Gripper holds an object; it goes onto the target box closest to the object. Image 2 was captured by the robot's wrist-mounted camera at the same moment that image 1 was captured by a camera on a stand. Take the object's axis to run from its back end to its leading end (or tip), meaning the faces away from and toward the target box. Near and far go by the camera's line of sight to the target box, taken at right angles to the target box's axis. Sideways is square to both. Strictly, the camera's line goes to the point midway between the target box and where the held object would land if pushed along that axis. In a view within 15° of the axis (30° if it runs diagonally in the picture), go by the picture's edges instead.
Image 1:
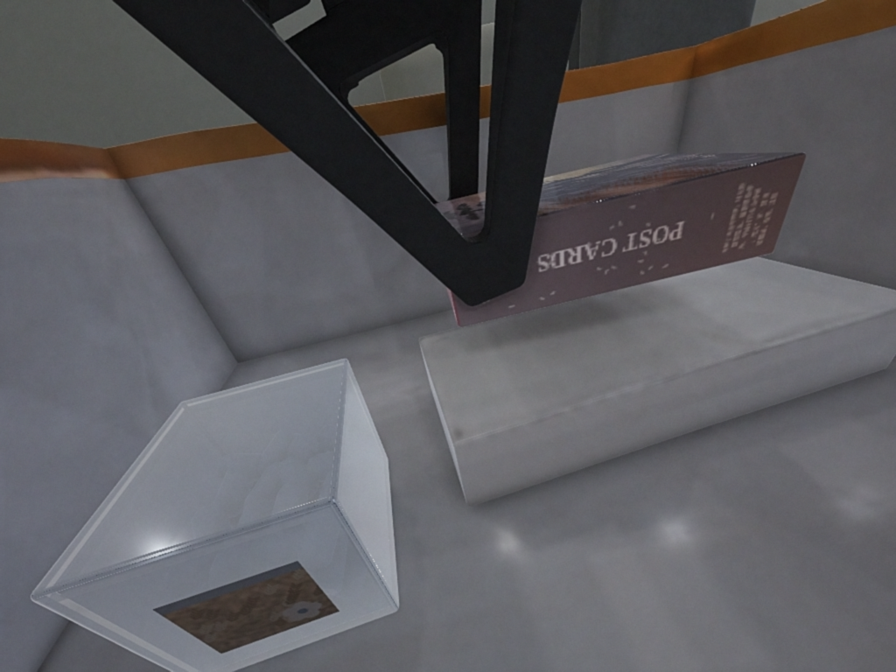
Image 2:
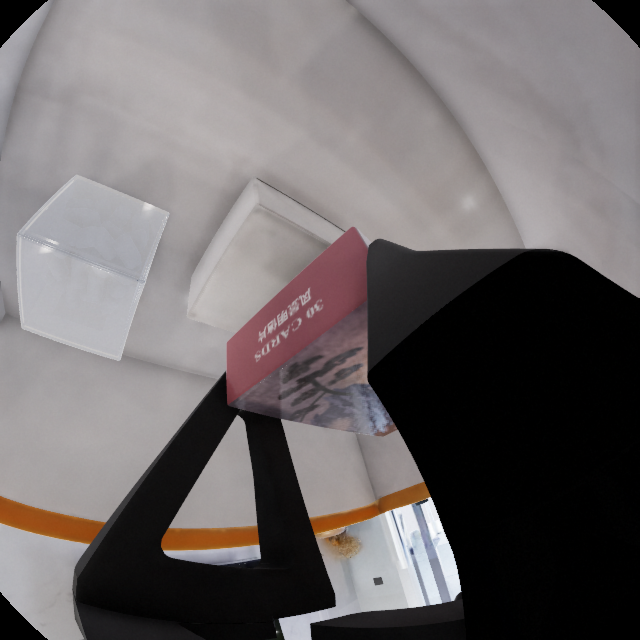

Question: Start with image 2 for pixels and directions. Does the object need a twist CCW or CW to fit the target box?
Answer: It needs a 7° twist CCW.

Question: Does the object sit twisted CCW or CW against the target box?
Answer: It sits twisted 7° CW.

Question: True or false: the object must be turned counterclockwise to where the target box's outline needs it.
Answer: True

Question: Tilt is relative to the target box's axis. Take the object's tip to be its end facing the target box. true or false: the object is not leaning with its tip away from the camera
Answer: false

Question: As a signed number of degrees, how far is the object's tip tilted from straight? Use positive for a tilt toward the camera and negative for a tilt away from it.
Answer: -2°

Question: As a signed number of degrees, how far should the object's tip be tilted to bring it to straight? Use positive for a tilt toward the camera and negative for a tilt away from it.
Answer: +2°

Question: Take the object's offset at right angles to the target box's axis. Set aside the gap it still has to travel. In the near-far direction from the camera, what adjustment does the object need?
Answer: Move it farther from the camera.

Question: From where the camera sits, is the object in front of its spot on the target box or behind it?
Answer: in front

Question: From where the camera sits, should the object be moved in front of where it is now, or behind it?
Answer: behind
